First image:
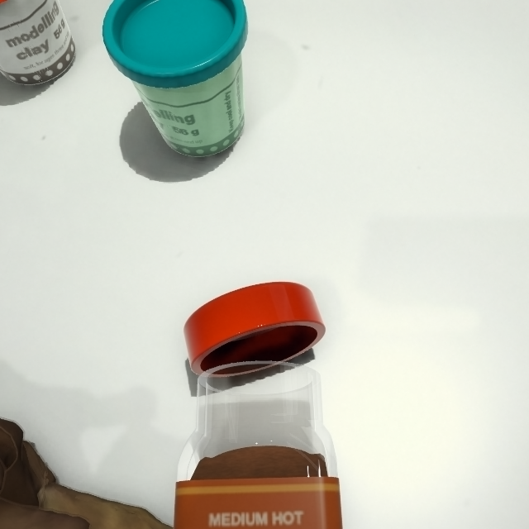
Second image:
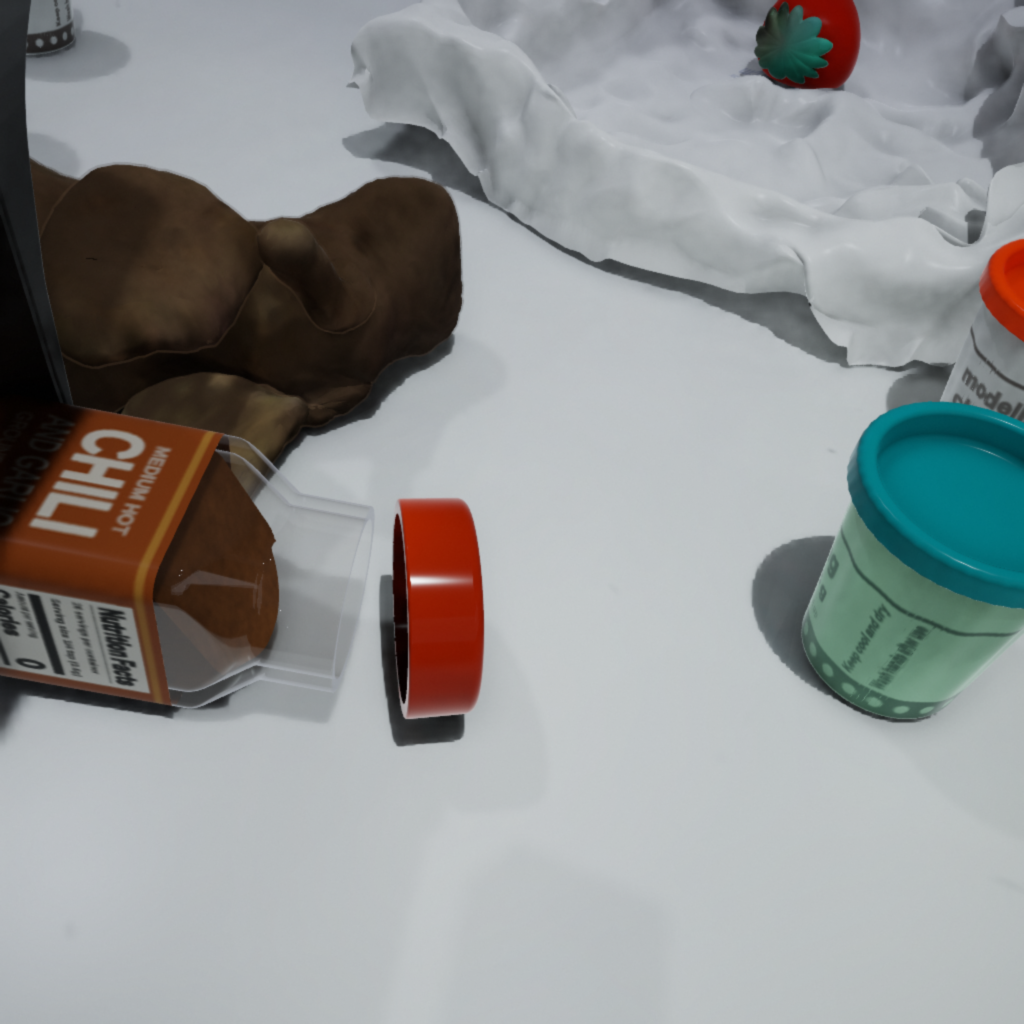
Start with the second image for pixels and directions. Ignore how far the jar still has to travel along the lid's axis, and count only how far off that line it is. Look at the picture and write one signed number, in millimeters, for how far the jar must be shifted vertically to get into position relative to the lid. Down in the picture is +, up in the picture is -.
+2.2 mm
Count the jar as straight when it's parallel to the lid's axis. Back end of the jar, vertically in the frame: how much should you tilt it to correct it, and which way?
13°, down
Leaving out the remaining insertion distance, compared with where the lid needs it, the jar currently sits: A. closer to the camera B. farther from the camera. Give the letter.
B
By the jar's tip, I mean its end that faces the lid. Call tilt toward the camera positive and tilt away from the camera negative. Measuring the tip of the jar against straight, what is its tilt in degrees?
+7°
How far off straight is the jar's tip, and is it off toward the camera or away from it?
7°, toward the camera
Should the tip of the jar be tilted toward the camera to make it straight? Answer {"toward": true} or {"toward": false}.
{"toward": false}
